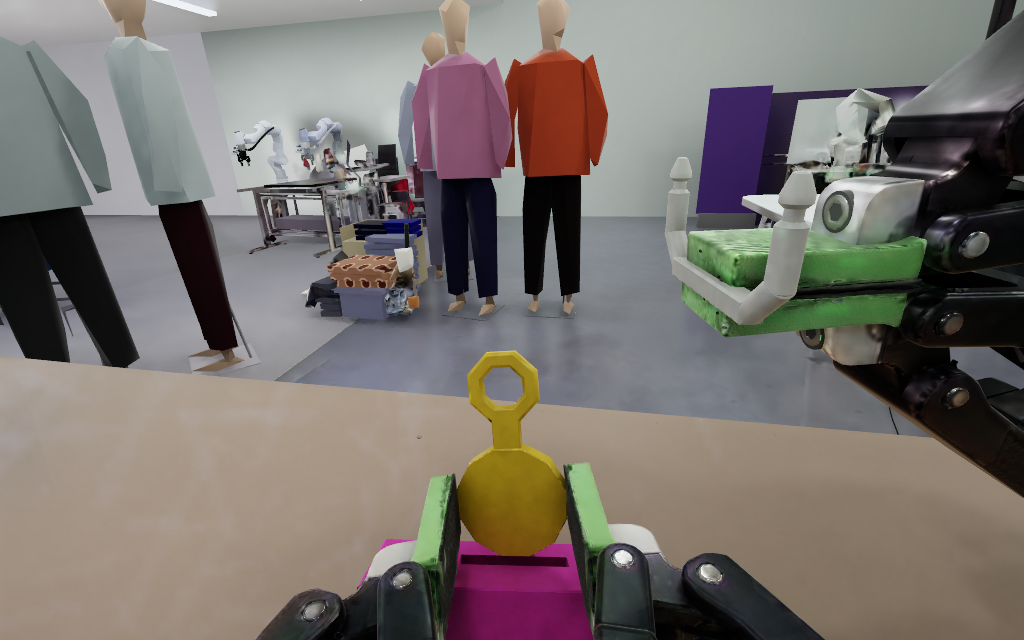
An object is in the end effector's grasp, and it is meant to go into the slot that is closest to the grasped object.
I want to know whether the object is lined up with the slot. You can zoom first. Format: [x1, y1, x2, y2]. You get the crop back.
[400, 320, 720, 640]
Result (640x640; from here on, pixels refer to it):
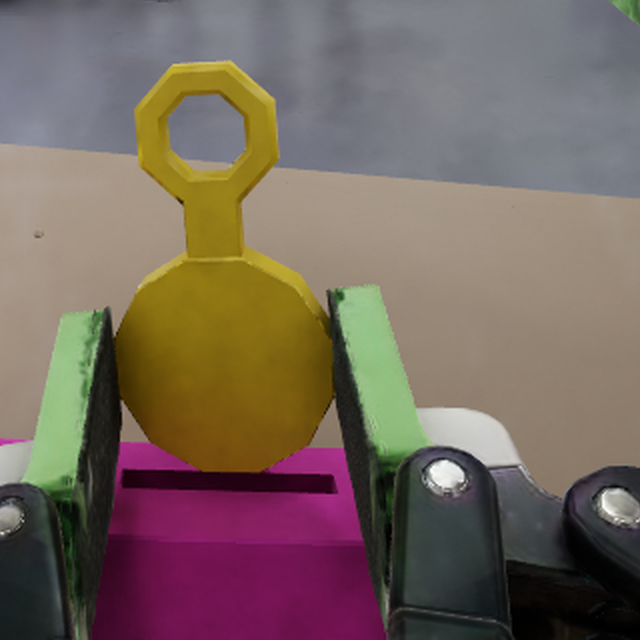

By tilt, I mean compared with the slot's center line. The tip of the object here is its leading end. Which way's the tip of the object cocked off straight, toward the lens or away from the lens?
Away

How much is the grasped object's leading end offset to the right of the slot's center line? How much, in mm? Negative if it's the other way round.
0.8

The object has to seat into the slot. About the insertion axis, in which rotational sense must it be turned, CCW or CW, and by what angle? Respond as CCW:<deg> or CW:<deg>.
CCW:11

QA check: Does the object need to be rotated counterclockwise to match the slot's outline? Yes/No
Yes

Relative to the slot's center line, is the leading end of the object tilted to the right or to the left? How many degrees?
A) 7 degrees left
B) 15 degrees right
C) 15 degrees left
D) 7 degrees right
D

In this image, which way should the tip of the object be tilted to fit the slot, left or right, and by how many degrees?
Left, 7 degrees

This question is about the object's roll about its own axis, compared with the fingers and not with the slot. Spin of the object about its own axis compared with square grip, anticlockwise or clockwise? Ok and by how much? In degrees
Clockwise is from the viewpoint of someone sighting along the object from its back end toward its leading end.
Clockwise, 10 degrees

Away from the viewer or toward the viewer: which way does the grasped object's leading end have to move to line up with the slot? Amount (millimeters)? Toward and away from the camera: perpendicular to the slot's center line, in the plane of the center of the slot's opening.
Away, 2.2 mm

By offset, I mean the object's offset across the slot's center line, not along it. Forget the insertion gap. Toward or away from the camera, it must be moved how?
Away from the camera
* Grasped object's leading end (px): x=233, y=463
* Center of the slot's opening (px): x=228, y=481
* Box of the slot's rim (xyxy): [117, 468, 338, 494]
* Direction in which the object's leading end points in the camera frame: [0.08, 0.99, 0.06]
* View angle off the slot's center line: 64 degrees
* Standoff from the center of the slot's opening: 4.1 mm
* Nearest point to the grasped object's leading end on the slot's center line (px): x=228, y=456
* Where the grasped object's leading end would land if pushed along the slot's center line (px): x=232, y=488
